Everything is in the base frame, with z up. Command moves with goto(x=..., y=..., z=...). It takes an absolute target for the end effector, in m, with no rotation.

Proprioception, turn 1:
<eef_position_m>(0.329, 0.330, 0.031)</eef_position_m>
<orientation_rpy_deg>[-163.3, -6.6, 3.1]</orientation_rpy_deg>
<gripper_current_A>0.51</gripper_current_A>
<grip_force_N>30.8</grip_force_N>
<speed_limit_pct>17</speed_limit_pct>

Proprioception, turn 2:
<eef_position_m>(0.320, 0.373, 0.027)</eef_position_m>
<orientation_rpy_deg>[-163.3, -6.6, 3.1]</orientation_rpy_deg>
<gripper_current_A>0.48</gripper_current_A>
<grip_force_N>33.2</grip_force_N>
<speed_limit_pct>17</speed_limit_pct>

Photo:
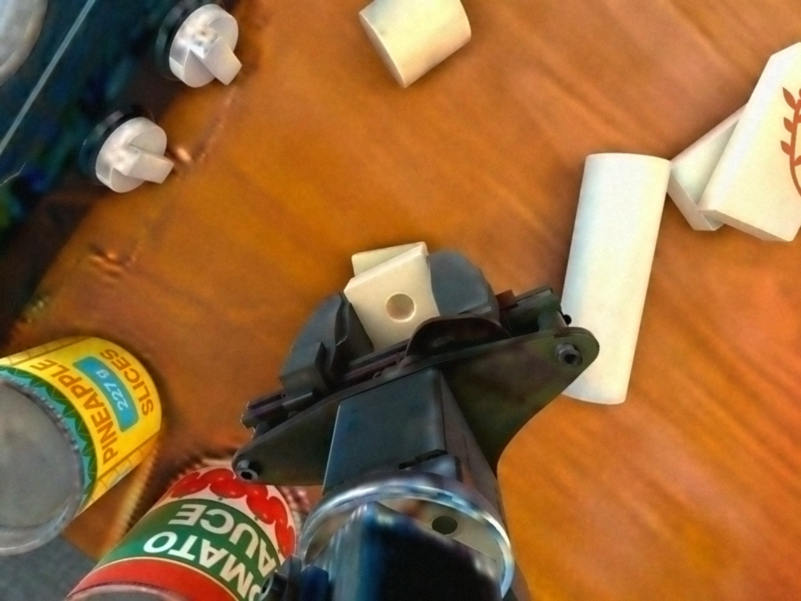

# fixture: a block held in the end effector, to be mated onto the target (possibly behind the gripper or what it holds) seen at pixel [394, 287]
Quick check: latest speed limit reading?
17%

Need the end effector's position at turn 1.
(0.329, 0.330, 0.031)
